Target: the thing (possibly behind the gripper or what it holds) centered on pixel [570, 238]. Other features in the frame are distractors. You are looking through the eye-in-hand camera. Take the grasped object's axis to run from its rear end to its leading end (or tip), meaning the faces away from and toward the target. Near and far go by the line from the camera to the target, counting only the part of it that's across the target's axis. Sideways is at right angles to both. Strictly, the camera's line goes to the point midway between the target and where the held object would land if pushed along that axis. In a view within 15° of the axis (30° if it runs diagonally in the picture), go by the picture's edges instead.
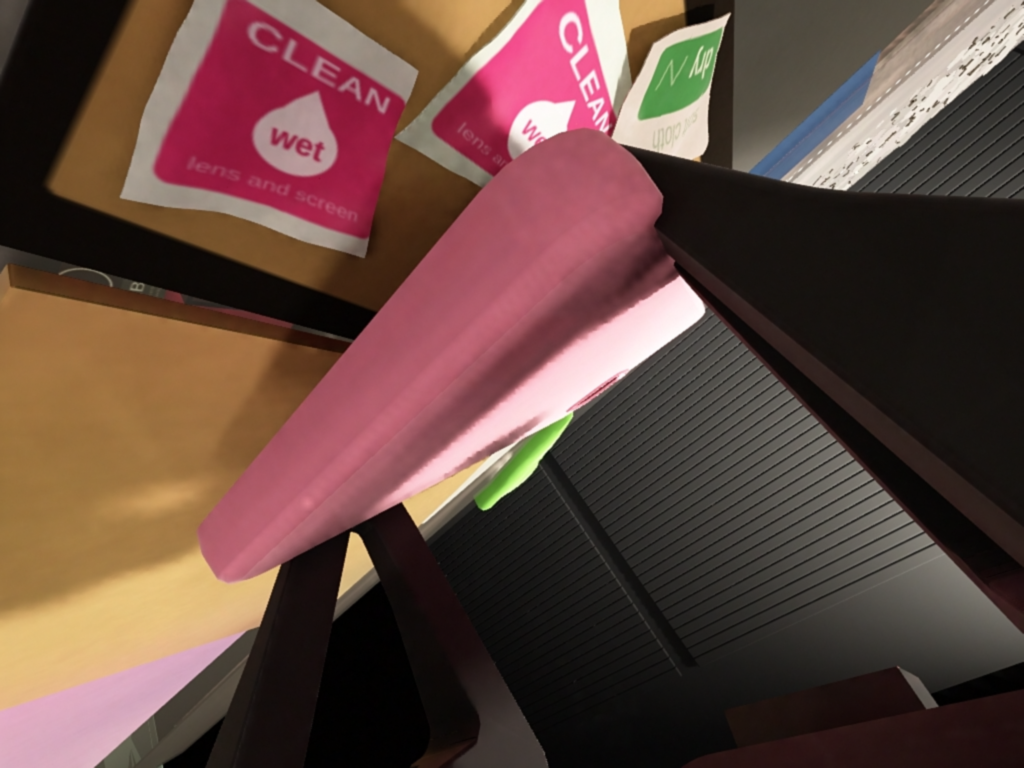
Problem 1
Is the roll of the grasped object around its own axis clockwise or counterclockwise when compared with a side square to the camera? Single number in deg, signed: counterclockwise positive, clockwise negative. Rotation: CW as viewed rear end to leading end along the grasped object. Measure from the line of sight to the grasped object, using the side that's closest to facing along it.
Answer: 19
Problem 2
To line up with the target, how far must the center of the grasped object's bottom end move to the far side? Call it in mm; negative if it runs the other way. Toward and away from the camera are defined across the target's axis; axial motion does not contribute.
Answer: -9.7
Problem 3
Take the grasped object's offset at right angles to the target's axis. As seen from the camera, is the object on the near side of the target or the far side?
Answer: far
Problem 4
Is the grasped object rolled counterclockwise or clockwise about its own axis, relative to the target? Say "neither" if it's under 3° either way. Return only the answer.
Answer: Counterclockwise
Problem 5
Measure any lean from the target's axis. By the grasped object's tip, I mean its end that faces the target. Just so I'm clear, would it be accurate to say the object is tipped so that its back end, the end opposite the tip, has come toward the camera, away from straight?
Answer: No
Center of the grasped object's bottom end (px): (550, 362)
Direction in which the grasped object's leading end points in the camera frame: [-0.56, -0.81, 0.20]
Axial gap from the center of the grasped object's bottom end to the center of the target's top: 19.8 mm
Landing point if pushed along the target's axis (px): (513, 315)
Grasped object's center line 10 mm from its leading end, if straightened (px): (570, 389)
